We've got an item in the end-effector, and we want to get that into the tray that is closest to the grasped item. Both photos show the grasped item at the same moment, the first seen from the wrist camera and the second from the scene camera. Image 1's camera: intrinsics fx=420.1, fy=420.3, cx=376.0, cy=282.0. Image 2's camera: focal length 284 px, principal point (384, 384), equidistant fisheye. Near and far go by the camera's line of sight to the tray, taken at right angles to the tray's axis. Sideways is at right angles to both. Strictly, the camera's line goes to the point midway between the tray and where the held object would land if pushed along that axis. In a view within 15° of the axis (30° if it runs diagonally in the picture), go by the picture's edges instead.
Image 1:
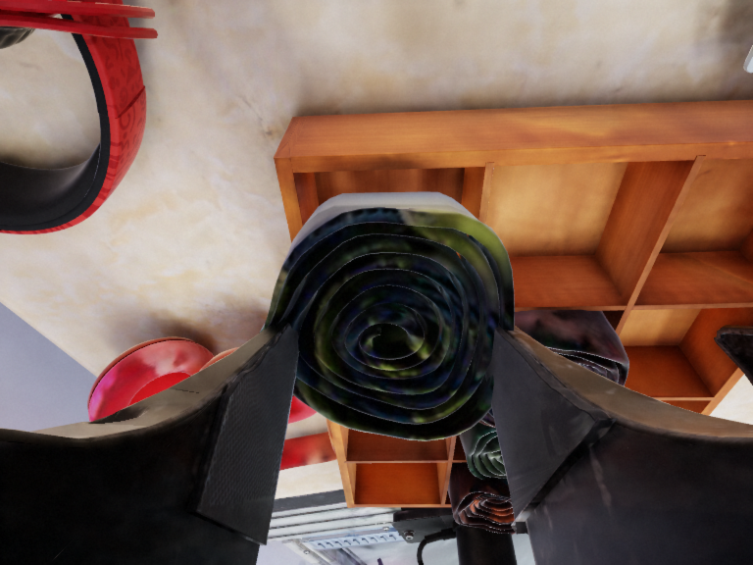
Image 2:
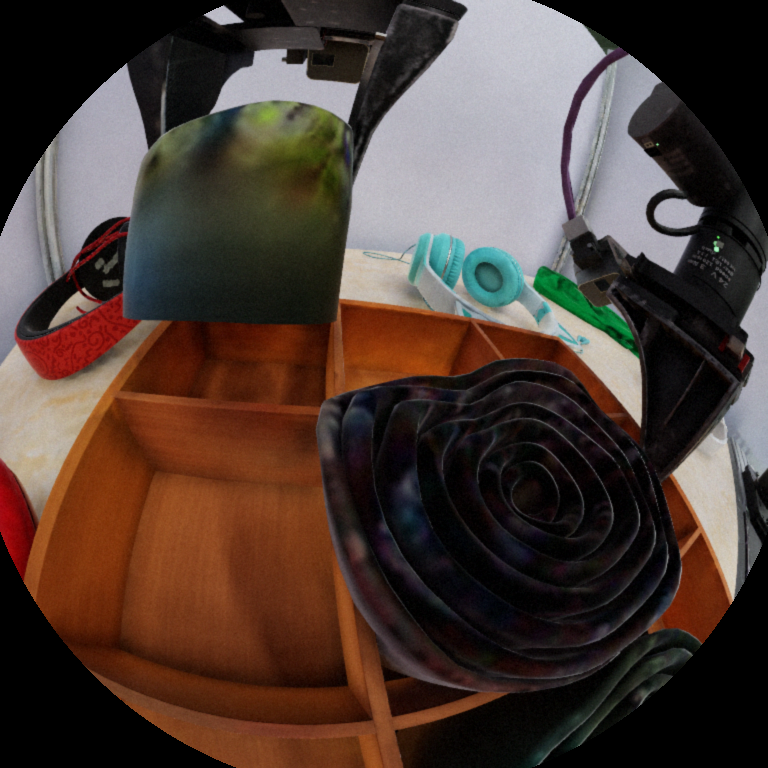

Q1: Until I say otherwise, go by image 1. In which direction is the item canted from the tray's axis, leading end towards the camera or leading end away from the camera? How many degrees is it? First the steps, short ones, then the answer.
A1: If it were straight, the item would be seen about 40° from end-on
It's seen about 19° from end-on
Its tail end leans 40 - 19 = 21° towards the camera, so its leading end points away from the camera
Answer: 21° away

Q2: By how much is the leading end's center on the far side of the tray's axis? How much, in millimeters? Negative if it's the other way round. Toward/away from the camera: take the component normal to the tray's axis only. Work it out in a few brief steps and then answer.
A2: Image 1: leading end at (390, 277), tray at (390, 248)
Image 2: leading end at (235, 310), tray at (242, 334)
Let g be the gap along the axis, d the offset away from image 1's camera, and s the offset to the right in image 1
s ≈ -0.3 mm
In image 1 it looks 13.1 mm out along the axis: 0.59 g + 0.81 d = 13.1
In image 2 it looks 9.6 mm out along the axis: 0.87 g - 0.47 d - 0.16 s = 9.6
Solving: g = 14.1 mm, d = 5.9 mm
Answer: +5.9
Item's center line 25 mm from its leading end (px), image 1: (389, 297)
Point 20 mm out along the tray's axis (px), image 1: (390, 275)
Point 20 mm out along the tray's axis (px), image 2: (239, 290)
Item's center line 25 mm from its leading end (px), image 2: (240, 245)
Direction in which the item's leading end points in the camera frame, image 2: [-0.13, 0.94, 0.31]
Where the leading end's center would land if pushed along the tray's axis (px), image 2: (237, 341)
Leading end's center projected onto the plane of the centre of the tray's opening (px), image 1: (389, 258)
